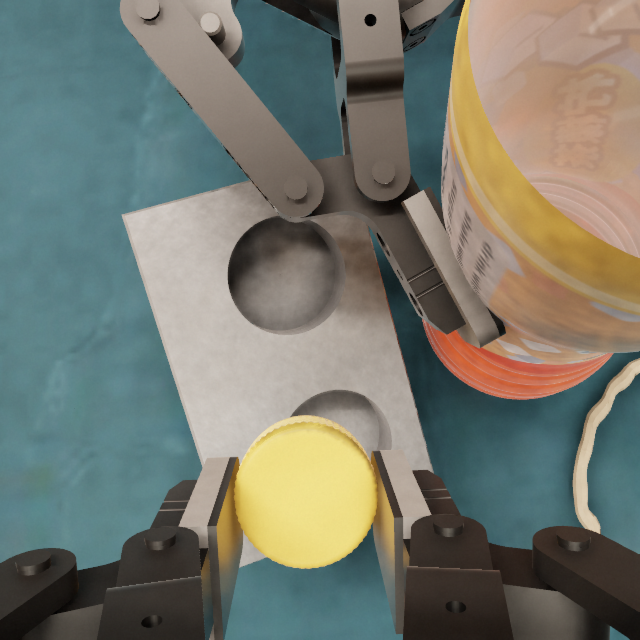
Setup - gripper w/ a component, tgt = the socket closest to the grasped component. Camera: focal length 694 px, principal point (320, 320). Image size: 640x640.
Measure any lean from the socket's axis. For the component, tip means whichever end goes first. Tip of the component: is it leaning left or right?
Right.
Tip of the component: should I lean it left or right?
Left.
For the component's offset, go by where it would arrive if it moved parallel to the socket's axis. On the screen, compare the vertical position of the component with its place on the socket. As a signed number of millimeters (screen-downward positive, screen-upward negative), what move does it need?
+2.5 mm
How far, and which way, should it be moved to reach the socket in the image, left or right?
16.4 mm right
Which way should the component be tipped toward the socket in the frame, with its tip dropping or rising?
rising
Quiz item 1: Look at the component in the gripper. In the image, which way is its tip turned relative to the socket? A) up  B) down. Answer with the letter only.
B
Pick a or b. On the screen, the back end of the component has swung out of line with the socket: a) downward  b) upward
b
